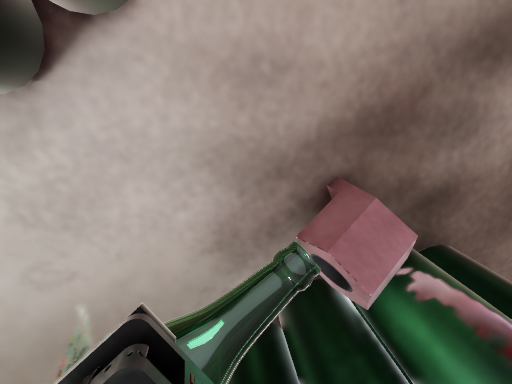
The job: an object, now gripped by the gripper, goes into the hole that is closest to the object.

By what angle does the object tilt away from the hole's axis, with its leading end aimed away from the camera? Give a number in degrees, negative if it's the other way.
-9
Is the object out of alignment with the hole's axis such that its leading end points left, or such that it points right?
Right
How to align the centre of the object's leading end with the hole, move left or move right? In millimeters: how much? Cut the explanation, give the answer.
17.3 mm right
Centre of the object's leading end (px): (307, 255)
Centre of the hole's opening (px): (330, 272)
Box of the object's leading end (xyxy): [294, 239, 321, 271]
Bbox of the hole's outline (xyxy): [312, 255, 350, 290]
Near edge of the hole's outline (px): (335, 268)
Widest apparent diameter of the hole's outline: 51 px
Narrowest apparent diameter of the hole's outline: 11 px
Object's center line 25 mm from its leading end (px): (279, 280)
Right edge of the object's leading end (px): (322, 271)
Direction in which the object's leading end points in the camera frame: [0.76, -0.65, 0.07]
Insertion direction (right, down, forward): [0.72, -0.65, 0.26]
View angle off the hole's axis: 76°
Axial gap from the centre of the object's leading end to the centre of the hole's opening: 2.6 mm
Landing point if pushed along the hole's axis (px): (310, 252)
